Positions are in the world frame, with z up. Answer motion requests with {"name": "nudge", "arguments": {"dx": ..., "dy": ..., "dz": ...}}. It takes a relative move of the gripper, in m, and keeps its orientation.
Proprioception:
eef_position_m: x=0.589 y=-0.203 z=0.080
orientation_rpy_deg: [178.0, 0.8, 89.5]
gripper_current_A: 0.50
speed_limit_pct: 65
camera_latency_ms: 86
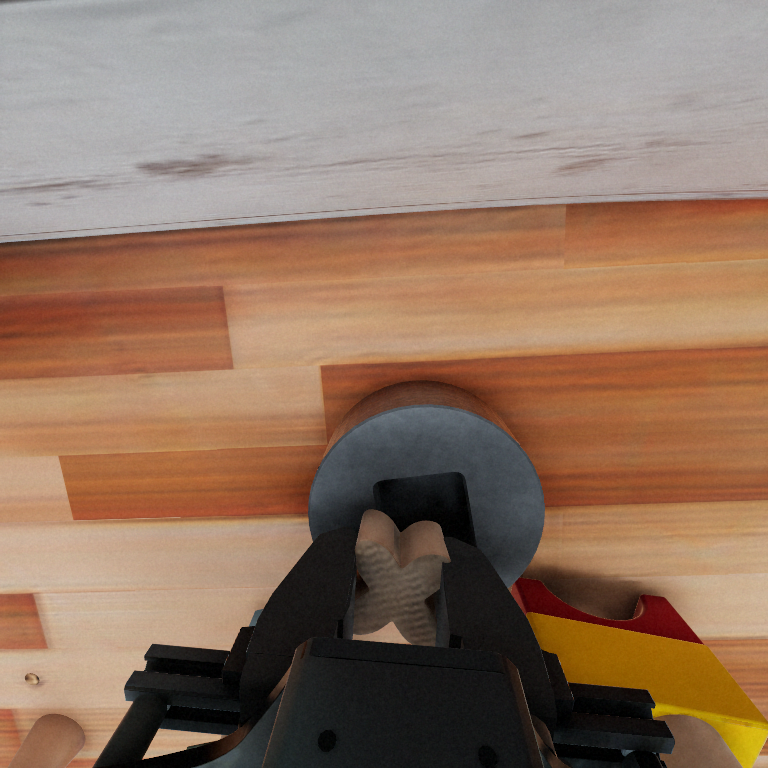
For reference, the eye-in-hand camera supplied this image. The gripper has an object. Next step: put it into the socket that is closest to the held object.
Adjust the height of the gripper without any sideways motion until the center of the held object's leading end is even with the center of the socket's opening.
{"name": "nudge", "arguments": {"dx": 0.000, "dy": 0.000, "dz": -0.003}}
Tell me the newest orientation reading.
[178.0, 0.8, 89.5]
